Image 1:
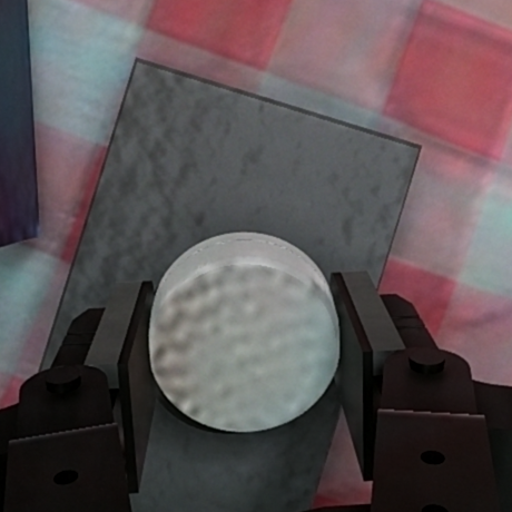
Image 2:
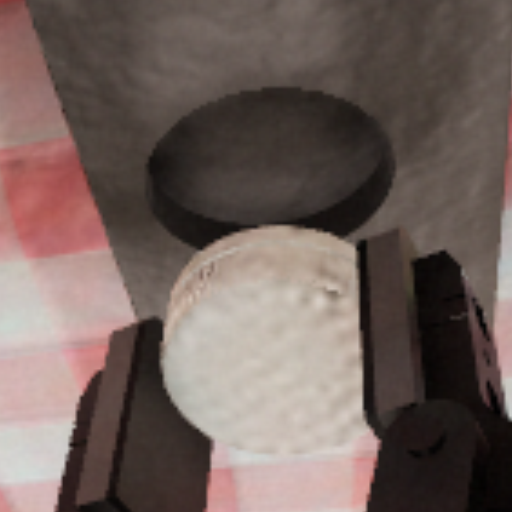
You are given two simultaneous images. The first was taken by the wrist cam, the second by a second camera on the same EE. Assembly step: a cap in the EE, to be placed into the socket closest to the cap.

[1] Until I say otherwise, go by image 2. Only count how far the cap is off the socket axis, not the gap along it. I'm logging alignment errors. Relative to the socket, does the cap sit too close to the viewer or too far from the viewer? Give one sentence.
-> It sits too far from the viewer.
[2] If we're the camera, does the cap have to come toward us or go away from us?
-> toward us
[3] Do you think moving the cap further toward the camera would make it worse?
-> No
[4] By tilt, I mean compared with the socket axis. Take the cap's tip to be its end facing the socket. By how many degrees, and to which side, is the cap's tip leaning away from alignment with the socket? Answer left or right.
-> 7 degrees, right
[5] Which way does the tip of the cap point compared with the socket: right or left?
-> Right
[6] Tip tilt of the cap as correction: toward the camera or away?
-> As correction, the tip should be tilted 15° toward the camera.
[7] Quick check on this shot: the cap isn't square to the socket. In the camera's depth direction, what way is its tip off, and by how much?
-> Away from the camera, 15°
